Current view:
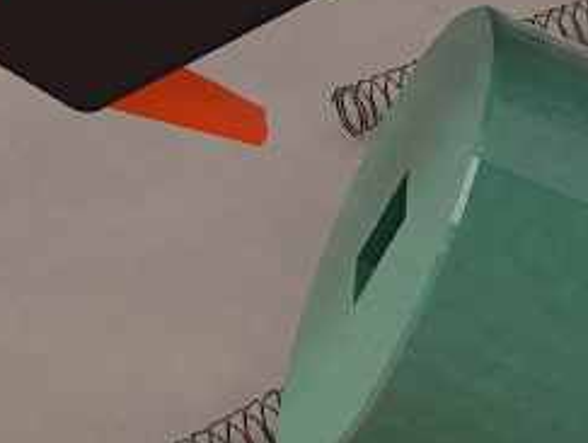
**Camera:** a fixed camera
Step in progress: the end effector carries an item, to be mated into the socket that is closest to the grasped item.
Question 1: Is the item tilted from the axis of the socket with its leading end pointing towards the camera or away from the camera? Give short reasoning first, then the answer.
If it were straight, the item would be seen about 81° from end-on
It's seen about 74° from end-on
Its rear end leans 81 - 74 = 7° towards the camera, so its leading end points away from the camera
So: away

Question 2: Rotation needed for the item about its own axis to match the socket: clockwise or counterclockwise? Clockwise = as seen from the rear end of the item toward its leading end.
clockwise

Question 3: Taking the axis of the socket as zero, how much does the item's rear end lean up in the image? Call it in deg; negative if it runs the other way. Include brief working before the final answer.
Leading end at (262, 129)
10 mm back along its center line: (170, 82)
If it were straight, that would be at (165, 88)
The difference has a component of 6.8 px up in the image
At about 10.6 px/mm, that's 6.8 / 10.6 = 0.6 mm
Its rear end leans asin(0.6 / 10) = 3° that way, so its leading end points down in the image
So: 3

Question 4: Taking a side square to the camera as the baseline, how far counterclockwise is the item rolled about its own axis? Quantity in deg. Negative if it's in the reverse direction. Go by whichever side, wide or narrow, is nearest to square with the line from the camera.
-22
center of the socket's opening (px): (380, 238)
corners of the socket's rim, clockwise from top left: (408, 168), (405, 217), (352, 309), (356, 258)
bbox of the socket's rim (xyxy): [352, 168, 408, 309]
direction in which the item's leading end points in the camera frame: [0.87, 0.45, 0.22]
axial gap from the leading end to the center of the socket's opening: 14.3 mm
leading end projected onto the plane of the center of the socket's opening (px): (398, 186)
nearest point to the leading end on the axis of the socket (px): (243, 180)
